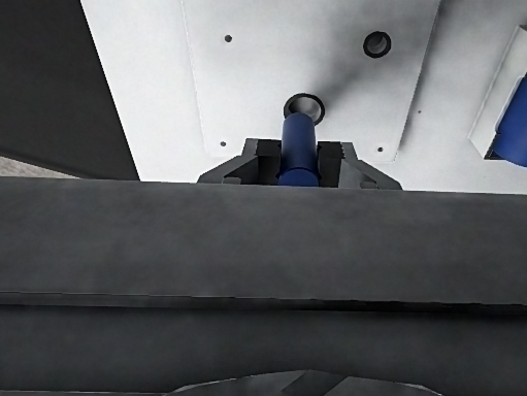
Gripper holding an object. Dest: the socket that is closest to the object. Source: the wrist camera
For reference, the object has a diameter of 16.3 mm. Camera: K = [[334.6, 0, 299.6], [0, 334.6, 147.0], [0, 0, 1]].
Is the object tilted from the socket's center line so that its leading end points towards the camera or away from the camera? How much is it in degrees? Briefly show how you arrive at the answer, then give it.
If it were straight, the object would be seen about 34° from end-on
It's seen about 27° from end-on
Its back end leans 34 - 27 = 7° towards the camera, so its leading end points away from the camera
Answer: Away, 7°
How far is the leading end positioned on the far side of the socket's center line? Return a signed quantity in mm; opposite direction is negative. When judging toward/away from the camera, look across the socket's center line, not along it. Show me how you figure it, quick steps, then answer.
Leading end at (298, 126), socket at (304, 112)
Gap along the axis ≈ 9.3 mm
Pushed straight in, it lands at (298, 116)
Its miss has a component of 4.6 px away from the camera
Scale that way ≈ 1.6 px/mm
Offset = 4.6 / 1.6 = 2.9 mm
Answer: +2.9
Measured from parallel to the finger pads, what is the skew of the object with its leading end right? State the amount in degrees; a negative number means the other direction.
0
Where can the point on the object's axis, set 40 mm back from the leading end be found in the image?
(298, 170)
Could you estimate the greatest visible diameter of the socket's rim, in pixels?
33 px
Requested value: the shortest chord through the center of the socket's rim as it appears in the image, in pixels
29 px
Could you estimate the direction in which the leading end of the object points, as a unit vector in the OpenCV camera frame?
[-0.01, -0.51, 0.86]
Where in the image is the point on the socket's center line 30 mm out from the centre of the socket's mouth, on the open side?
(305, 146)
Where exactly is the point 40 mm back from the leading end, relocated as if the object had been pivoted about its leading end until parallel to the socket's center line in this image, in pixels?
(298, 180)
